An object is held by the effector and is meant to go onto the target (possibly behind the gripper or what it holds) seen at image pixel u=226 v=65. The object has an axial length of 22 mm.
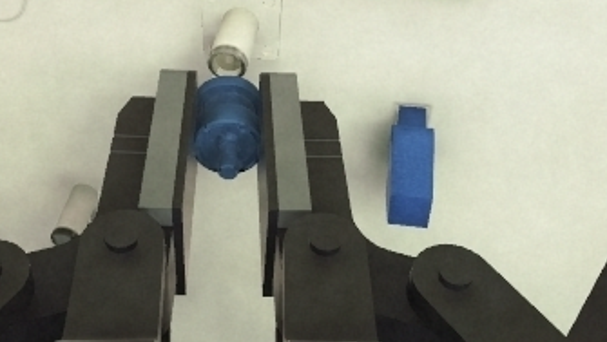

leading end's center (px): (228, 102)
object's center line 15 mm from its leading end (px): (227, 149)
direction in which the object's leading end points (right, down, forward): [-0.04, -0.63, 0.78]
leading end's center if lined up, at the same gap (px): (220, 87)
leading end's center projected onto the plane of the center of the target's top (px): (234, 79)
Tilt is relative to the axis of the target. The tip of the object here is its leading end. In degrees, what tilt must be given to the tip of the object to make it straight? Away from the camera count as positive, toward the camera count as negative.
-6°
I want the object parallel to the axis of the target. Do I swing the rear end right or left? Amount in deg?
9 degrees left
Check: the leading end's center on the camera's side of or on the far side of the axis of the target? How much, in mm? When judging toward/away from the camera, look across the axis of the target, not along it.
3 mm to the far side
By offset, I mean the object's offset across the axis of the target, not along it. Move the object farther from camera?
No
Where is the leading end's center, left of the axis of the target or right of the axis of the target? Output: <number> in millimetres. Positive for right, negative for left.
+2
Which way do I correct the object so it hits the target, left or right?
left
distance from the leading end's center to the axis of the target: 4 mm
